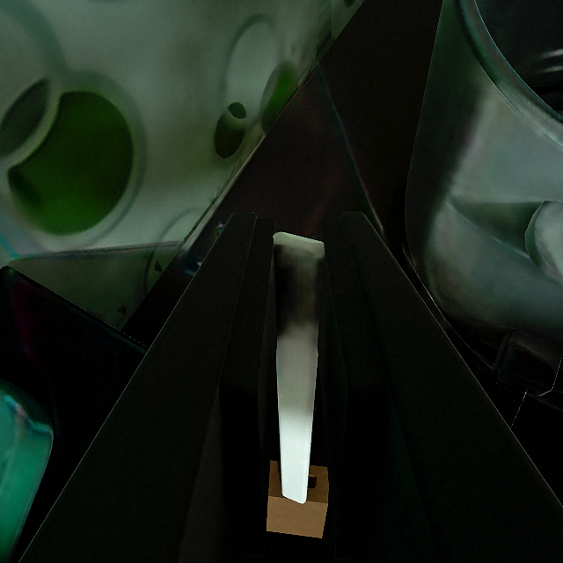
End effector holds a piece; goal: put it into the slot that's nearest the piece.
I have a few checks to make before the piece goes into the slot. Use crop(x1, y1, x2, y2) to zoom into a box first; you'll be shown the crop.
crop(250, 430, 360, 540)
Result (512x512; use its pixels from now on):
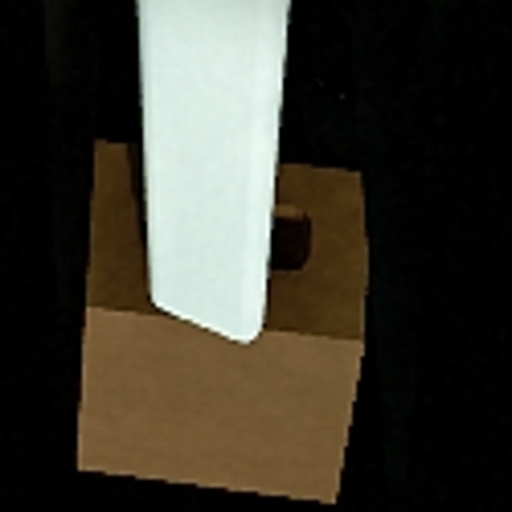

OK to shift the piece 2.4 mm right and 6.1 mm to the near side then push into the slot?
Not yet. That move goes the wrong way. Tilt the piece's tail end 5.3° to the far side, pivoting on its leading end. Twist it 14.9° counterclockwise, as seen from its tail end. Shift the piece 2.4 mm right and 6.1 mm to the far side. Then slide it straight in.
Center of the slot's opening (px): x=245, y=232
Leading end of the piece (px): x=206, y=302
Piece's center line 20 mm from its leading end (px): x=208, y=197
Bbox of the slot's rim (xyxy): [178, 196, 312, 269]
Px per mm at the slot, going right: 14.0
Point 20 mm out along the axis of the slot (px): x=256, y=96
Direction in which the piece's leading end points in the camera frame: [0.02, 0.68, 0.73]
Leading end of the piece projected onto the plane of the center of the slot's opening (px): x=206, y=317
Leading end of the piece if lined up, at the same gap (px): x=247, y=217
